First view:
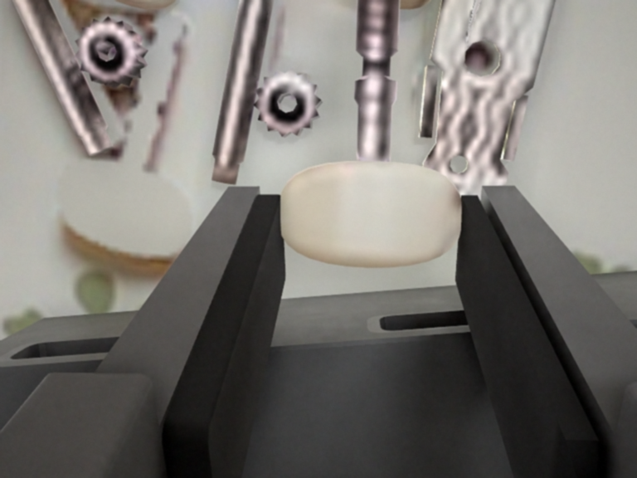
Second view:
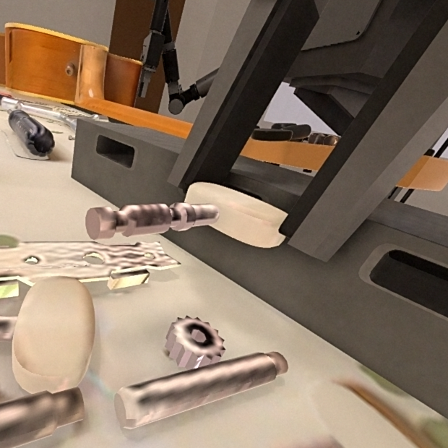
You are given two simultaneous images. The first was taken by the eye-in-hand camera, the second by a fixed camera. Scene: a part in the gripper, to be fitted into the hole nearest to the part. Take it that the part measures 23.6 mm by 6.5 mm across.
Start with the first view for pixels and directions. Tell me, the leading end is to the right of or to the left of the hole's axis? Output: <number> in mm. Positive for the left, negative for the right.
13.2
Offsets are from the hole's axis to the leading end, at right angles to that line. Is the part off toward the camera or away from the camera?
toward the camera
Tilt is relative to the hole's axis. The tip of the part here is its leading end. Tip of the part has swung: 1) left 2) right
1
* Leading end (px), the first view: (368, 265)
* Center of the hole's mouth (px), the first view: (473, 316)
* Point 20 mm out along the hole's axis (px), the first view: (463, 167)
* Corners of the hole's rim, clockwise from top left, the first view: (378, 316), (558, 302), (578, 316), (381, 331)
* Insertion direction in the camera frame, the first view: [0.09, 0.99, 0.12]
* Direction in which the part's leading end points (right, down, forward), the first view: [-0.02, 0.99, 0.12]
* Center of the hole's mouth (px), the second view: (217, 195)
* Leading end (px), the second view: (249, 209)
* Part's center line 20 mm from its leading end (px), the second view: (191, 214)
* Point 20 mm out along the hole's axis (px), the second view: (173, 199)
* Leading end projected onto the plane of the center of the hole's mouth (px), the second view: (265, 206)
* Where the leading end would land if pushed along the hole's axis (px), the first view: (373, 328)
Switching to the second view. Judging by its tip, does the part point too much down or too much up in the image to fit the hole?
down
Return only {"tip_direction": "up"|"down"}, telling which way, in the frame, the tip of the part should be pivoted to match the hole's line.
{"tip_direction": "up"}
